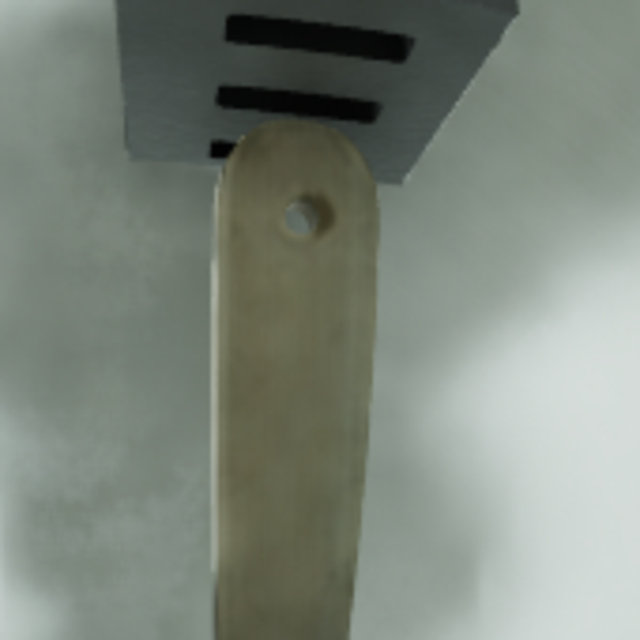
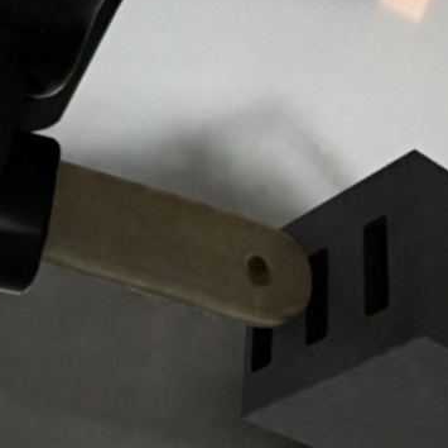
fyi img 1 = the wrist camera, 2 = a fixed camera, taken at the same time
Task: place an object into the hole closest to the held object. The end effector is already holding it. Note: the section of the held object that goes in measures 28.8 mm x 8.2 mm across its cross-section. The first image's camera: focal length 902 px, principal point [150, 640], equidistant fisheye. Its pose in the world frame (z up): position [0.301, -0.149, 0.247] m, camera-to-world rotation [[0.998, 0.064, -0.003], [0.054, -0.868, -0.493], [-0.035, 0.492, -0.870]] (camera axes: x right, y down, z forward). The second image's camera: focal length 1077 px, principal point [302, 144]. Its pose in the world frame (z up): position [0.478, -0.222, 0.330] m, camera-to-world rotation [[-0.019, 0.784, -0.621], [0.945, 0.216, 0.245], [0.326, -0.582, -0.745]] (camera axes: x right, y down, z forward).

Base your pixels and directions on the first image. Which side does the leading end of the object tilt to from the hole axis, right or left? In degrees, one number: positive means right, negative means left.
-1
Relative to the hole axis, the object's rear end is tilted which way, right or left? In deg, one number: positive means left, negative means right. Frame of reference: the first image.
-1
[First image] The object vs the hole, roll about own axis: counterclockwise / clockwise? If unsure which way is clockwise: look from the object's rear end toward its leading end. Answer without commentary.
Clockwise
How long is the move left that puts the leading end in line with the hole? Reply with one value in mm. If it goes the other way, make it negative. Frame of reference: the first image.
-0.1
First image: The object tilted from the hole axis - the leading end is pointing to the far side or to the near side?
Near side
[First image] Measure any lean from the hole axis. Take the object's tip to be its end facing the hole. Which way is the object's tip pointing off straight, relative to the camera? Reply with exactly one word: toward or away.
toward
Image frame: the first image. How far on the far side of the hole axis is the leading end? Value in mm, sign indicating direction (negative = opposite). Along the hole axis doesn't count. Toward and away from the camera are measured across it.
-0.4
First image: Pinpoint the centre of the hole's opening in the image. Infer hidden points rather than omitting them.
[298, 103]
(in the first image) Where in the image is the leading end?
[297, 124]
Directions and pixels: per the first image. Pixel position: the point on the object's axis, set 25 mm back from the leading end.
[296, 257]
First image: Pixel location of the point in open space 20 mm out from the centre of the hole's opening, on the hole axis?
[296, 200]
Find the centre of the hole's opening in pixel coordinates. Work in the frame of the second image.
[316, 295]
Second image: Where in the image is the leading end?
[305, 288]
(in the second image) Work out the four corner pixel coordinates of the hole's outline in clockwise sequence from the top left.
[306, 257], [328, 245], [327, 336], [305, 347]
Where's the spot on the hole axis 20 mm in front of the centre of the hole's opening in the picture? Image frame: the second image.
[264, 269]
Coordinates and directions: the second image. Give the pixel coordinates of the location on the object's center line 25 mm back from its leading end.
[228, 265]
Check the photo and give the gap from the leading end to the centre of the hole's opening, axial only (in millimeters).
4.6 mm
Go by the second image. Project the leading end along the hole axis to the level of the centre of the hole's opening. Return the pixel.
[317, 294]
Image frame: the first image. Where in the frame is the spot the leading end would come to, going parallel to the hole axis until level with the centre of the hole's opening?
[298, 102]
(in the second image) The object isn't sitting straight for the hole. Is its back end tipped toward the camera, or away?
Away
